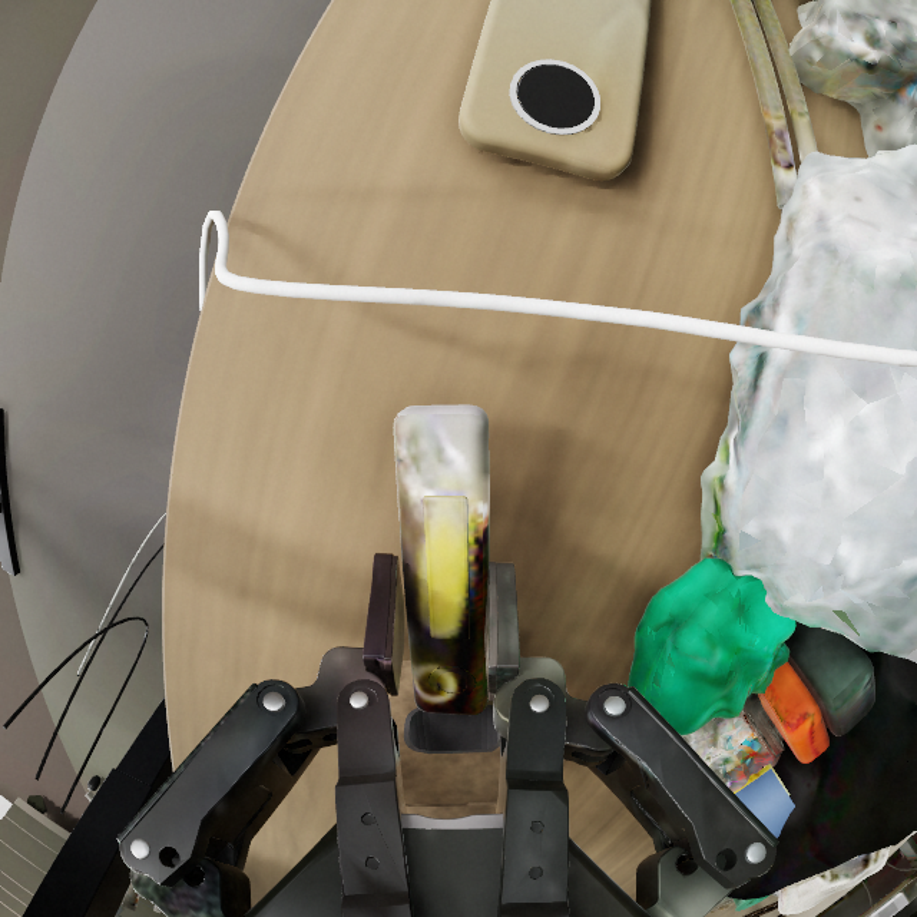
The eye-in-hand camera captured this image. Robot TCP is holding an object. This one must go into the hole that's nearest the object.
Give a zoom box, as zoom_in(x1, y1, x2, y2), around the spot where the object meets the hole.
zoom_in(290, 440, 630, 780)
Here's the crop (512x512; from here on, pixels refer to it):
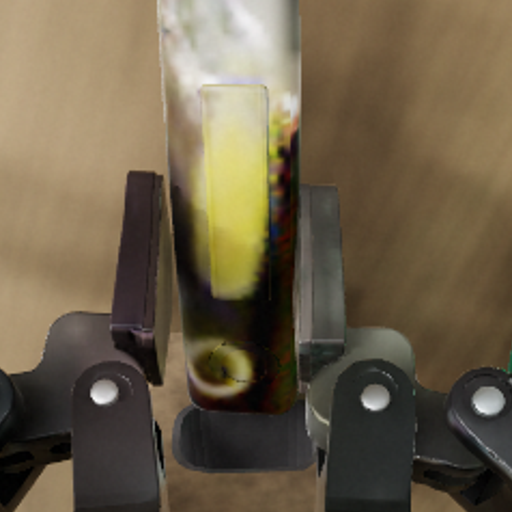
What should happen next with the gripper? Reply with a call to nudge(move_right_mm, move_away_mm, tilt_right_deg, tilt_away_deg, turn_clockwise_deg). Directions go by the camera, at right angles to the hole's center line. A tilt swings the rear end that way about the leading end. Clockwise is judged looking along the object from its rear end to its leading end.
nudge(0.4, -9.2, -1, -1, 0)
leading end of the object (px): [244, 400]
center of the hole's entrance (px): [248, 434]
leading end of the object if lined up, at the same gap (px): [247, 428]
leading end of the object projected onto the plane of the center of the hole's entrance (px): [244, 407]
